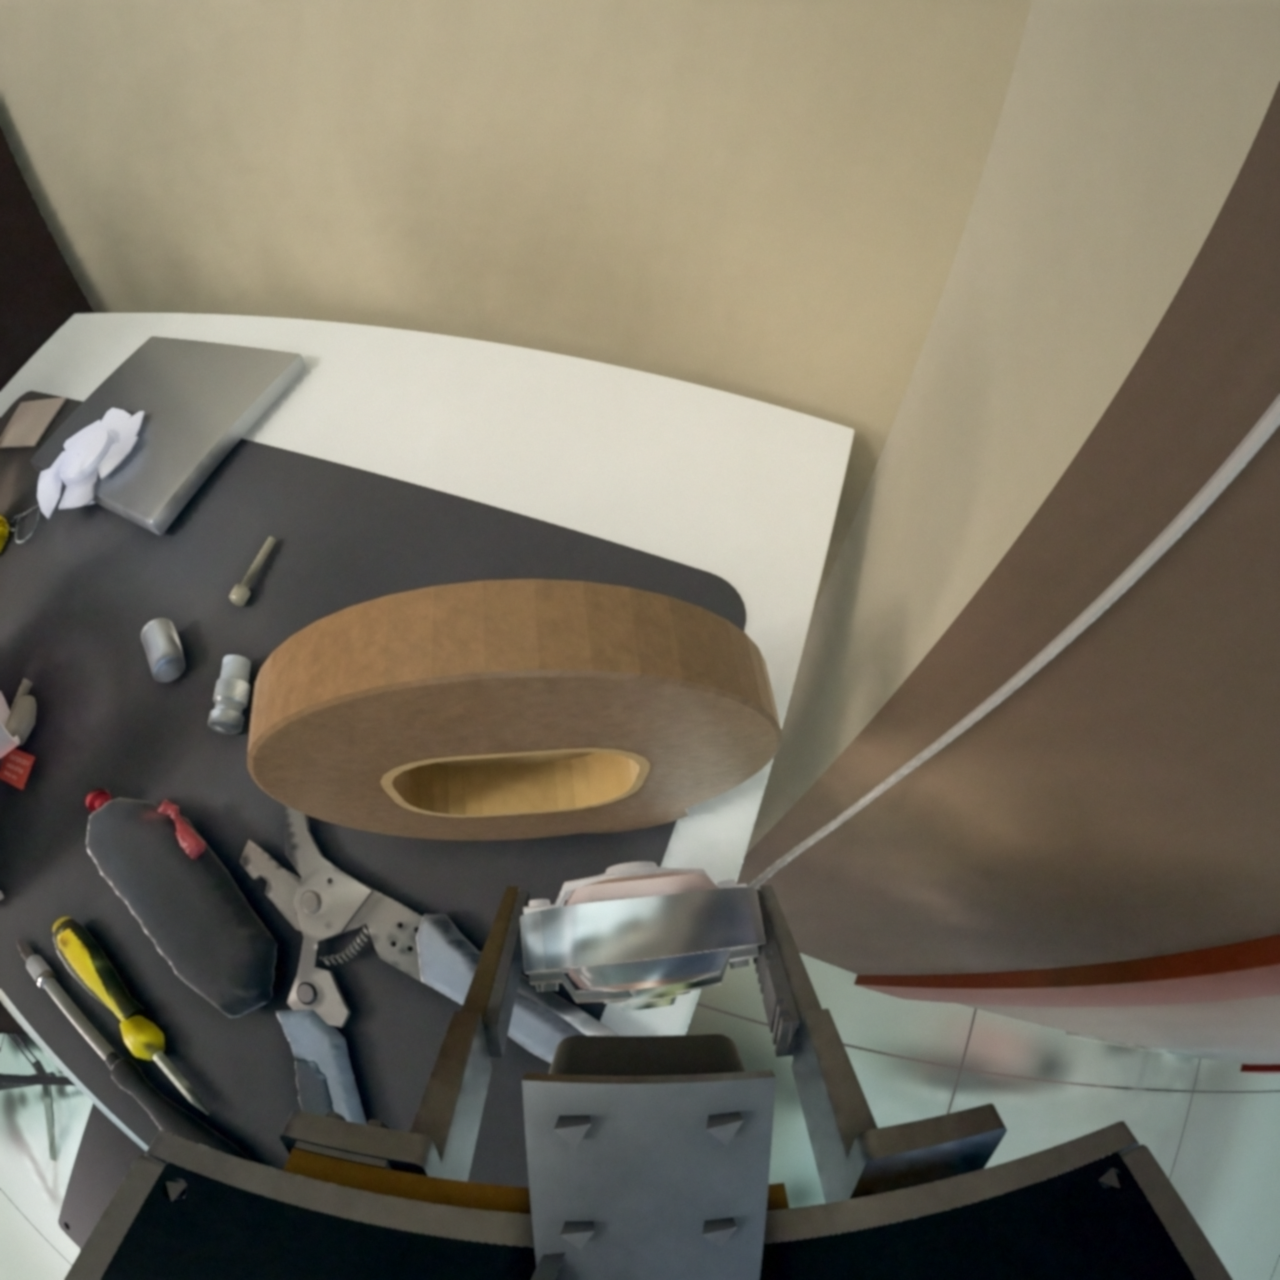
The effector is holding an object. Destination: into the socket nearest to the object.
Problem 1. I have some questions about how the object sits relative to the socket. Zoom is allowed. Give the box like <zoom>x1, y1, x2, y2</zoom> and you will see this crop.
<zoom>140, 440, 920, 1220</zoom>
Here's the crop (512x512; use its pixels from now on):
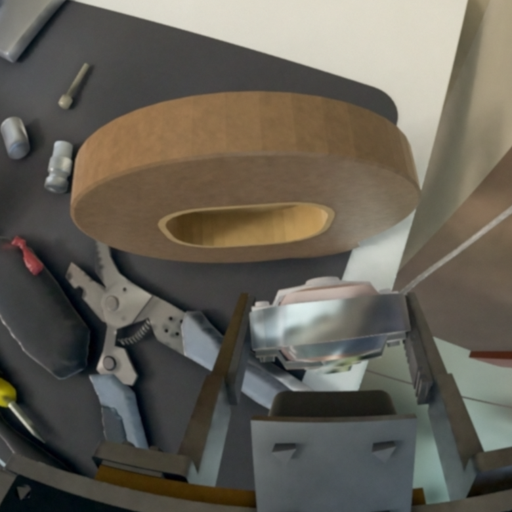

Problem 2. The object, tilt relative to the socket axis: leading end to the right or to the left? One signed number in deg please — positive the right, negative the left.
1

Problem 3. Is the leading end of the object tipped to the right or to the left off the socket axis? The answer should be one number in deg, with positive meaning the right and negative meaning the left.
1

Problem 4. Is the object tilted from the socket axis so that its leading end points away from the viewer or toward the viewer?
away

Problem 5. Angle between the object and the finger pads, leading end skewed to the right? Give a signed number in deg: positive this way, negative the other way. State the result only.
-7

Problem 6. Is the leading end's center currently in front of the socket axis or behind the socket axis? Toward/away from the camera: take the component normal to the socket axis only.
behind

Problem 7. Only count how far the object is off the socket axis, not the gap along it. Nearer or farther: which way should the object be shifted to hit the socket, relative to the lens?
Nearer

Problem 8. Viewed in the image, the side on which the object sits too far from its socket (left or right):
Right

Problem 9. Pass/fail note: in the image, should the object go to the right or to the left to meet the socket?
To the left

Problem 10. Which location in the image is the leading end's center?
(322, 280)

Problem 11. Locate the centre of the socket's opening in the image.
(247, 228)

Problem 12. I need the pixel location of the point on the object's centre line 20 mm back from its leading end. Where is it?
(328, 328)

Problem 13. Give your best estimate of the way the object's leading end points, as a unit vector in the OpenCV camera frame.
[-0.12, -0.86, 0.50]

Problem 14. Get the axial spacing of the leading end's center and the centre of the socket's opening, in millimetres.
23.5 mm

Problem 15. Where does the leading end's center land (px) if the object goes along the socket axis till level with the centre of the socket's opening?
(315, 225)
